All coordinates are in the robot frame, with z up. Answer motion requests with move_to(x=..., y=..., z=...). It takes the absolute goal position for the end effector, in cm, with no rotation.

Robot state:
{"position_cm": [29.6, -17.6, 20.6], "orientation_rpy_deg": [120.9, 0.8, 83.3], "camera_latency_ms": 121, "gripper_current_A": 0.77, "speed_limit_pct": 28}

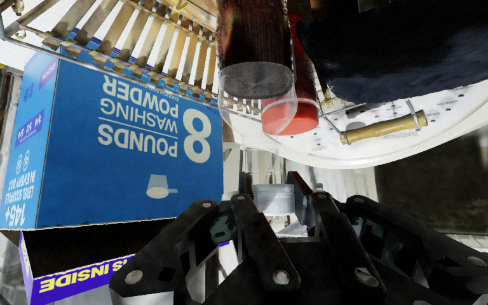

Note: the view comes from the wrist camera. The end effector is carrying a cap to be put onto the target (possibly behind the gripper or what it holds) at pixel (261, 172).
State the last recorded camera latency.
121 ms
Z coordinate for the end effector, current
20.6
